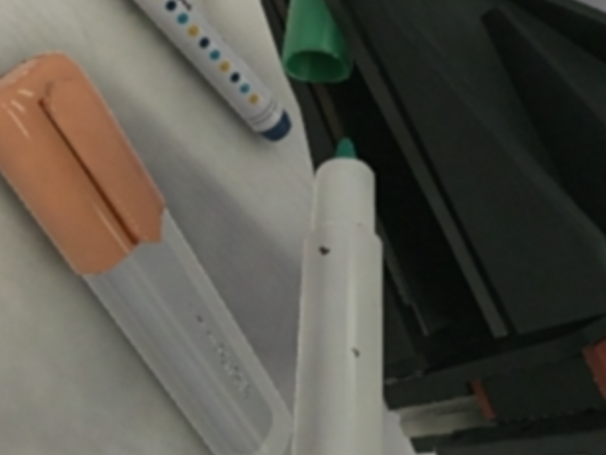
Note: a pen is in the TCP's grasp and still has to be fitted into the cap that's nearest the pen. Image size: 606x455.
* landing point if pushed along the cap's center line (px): (352, 75)
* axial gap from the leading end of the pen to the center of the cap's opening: 12.3 mm
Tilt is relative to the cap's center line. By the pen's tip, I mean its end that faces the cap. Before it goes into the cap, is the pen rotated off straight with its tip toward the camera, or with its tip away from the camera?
It's rotated with its tip away from the camera.
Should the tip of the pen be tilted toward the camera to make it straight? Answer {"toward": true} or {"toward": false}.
{"toward": true}
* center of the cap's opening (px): (315, 66)
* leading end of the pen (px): (345, 139)
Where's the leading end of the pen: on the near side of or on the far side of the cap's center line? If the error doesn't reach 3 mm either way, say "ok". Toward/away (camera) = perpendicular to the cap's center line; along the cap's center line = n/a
ok
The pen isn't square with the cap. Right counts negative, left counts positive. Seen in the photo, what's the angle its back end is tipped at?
-3.4°
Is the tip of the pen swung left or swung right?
It's swung left.
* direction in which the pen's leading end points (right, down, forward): [0.01, -0.83, 0.56]
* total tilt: 7.9°
